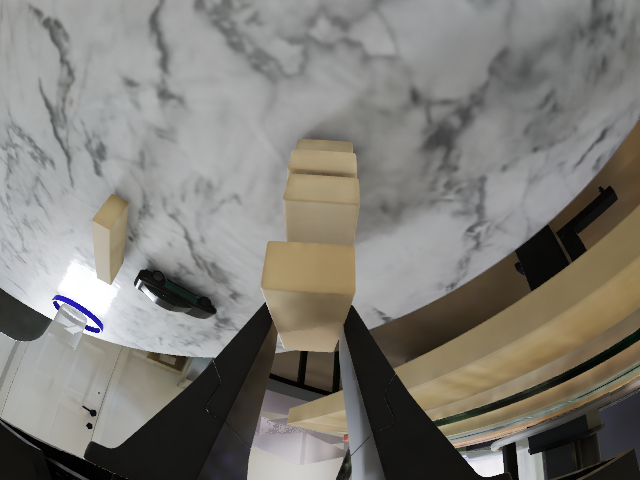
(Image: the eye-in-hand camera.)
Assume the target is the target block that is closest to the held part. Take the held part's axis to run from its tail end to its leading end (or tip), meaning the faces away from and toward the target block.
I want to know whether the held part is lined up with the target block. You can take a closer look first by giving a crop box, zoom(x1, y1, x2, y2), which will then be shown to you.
zoom(210, 140, 470, 400)
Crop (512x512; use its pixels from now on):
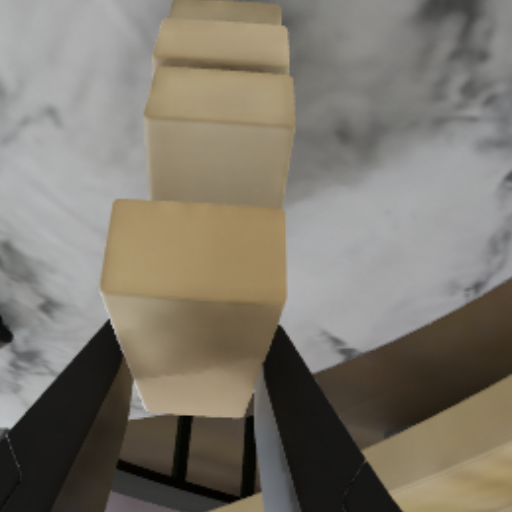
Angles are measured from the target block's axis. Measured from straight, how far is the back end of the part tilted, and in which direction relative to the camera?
11°, away from the camera
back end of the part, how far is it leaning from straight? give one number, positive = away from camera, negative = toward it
+11°
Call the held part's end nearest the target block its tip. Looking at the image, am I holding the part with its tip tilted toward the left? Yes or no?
Yes
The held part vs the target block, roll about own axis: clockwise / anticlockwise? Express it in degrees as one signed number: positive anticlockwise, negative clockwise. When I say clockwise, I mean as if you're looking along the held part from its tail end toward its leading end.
0
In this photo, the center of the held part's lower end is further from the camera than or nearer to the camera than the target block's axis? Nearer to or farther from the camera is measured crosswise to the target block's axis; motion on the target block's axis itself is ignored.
Nearer
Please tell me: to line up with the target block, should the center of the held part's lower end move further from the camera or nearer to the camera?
Further
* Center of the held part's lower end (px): (198,304)
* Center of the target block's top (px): (212,260)
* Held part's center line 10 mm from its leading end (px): (194,354)
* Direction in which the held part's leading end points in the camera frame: [0.05, -0.84, 0.54]
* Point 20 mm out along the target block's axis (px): (204,345)
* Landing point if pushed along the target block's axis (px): (203,250)
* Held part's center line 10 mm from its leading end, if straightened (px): (193,350)
